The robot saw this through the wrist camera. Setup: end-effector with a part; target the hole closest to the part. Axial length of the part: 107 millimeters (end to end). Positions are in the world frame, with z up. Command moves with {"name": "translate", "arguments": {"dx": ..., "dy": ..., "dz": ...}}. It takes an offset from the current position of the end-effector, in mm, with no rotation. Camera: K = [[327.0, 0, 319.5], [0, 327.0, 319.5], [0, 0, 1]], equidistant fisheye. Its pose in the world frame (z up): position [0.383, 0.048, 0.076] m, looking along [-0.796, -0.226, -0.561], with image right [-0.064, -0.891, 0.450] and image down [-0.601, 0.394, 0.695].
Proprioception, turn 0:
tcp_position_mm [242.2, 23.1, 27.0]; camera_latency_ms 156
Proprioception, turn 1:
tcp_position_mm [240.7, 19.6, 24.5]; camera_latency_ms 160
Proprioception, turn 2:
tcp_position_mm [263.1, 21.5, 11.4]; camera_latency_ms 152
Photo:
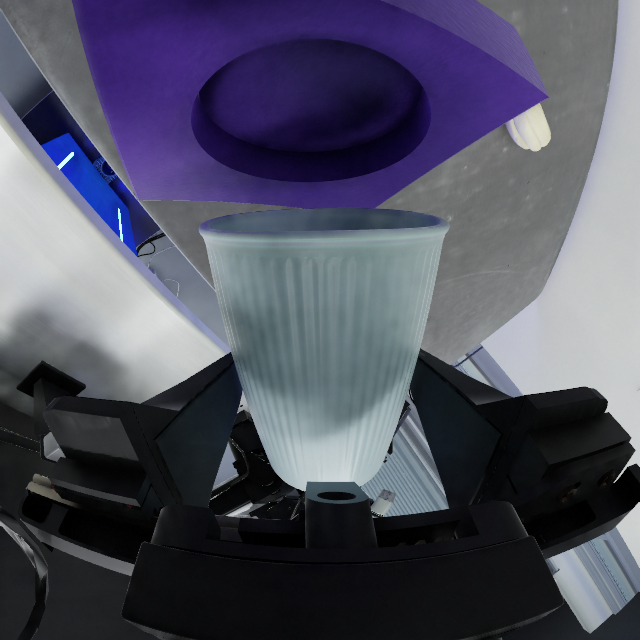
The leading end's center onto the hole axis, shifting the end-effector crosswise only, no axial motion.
{"name": "translate", "arguments": {"dx": 0.1, "dy": 3.4, "dz": -1.7}}
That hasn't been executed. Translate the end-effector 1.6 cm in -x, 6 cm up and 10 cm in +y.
{"name": "translate", "arguments": {"dx": -16.0, "dy": 100.0, "dz": 60.0}}
